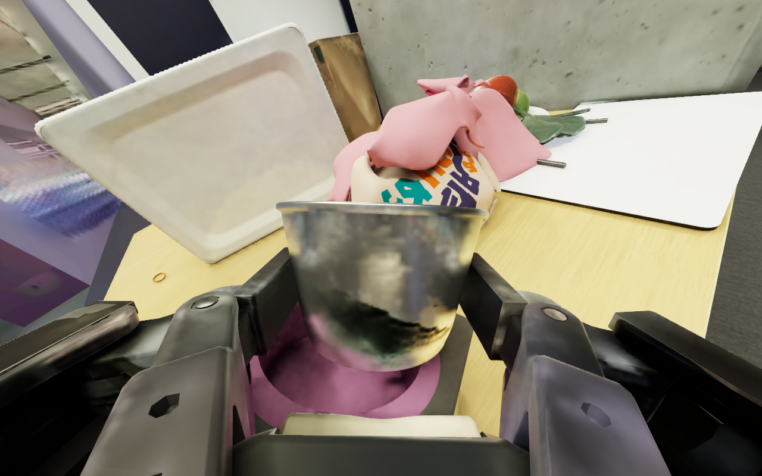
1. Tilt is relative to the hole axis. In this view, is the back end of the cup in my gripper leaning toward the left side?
Yes
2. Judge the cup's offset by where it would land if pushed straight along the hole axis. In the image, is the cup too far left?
No
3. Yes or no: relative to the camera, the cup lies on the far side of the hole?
No
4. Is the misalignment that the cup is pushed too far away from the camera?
No
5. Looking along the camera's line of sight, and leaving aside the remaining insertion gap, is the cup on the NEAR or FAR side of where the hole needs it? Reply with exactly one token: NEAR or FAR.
NEAR
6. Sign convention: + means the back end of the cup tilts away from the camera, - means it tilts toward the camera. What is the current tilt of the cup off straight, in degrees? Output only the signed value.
+11
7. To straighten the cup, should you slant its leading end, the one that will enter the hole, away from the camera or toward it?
away
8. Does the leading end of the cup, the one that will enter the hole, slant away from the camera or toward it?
toward
